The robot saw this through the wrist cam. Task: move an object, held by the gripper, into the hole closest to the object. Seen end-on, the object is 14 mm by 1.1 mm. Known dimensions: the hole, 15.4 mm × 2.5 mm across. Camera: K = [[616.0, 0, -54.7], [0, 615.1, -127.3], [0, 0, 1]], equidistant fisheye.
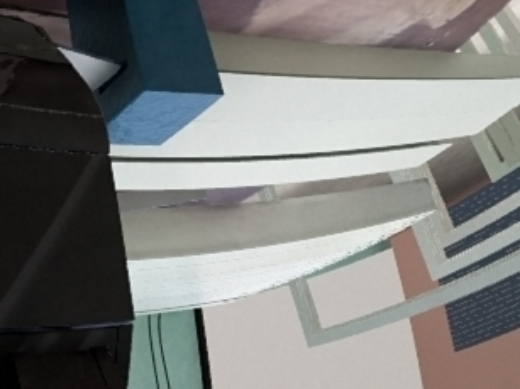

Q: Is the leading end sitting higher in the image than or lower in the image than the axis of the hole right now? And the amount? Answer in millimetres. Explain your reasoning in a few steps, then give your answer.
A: Leading end at (107, 78), hole at (112, 77)
Gap along the axis ≈ 2.4 mm
Pushed straight in, it lands at (115, 79)
Its miss has a component of 1.6 px toward the bottom of the picture
Scale that way ≈ 3.93 px/mm
Offset = 1.6 / 3.93 = 0.4 mm
Answer: 0.4 mm lower
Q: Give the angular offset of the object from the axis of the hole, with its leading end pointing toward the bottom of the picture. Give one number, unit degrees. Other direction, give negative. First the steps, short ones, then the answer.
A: Leading end at (107, 78)
10 mm back along its center line: (73, 69)
If it were straight, that would be at (71, 75)
The difference has a component of 6.3 px toward the top of the picture
At about 4.07 px/mm, that's 6.3 / 4.07 = 1.5 mm
Its tail end leans asin(1.5 / 10) = 9° that way, so its leading end points toward the bottom of the picture
Answer: 9
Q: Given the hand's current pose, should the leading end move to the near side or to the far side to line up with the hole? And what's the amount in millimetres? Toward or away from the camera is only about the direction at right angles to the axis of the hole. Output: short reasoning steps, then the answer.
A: Leading end at (107, 78), hole at (112, 77)
Gap along the axis ≈ 2.4 mm
Pushed straight in, it lands at (115, 79)
Its miss has a component of 3.2 px to the near side
Scale that way ≈ 1.91 px/mm
Offset = 3.2 / 1.91 = 1.7 mm
Answer: 1.7 mm to the far side
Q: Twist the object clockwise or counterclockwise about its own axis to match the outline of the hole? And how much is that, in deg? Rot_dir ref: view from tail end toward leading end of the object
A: 2 degrees clockwise
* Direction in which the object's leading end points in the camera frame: [0.92, 0.35, 0.16]
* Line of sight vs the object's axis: 61 degrees
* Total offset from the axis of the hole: 1.7 mm
